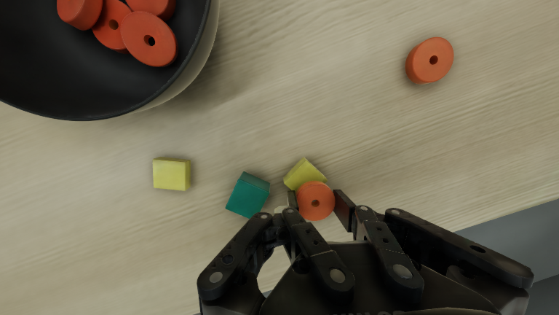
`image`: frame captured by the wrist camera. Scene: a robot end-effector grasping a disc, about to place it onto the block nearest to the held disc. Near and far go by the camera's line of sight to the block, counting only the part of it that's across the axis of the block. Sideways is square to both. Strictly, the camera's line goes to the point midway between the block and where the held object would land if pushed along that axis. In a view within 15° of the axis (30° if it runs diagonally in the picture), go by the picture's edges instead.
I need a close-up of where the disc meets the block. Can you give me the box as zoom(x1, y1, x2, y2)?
zoom(230, 130, 340, 240)
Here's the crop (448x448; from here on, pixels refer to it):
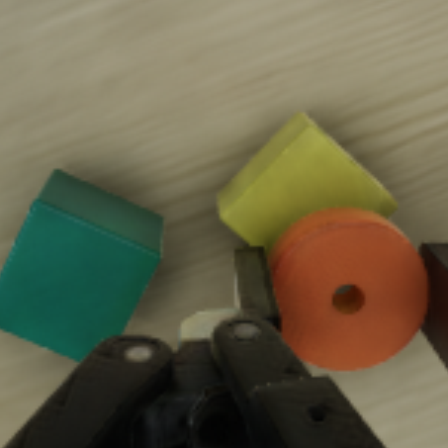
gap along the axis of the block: 3.6 mm

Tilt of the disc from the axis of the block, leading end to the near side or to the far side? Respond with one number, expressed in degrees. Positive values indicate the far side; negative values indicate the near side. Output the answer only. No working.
1

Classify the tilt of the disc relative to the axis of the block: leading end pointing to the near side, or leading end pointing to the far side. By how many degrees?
far side, 1°
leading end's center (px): [339, 279]

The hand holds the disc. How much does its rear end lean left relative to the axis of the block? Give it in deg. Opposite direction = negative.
-1

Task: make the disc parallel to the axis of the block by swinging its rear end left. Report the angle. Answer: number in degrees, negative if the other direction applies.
1
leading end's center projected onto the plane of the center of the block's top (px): [336, 272]
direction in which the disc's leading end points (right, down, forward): [-0.02, -0.19, 0.98]
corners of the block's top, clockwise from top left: [310, 123], [402, 207], [309, 298], [217, 219]

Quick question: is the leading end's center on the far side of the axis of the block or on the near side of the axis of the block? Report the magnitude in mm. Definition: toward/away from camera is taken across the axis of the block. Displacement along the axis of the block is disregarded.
far side, 16.8 mm

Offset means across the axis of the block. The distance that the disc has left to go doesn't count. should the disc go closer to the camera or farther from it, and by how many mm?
closer to the camera, 16.8 mm
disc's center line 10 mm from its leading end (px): [349, 298]
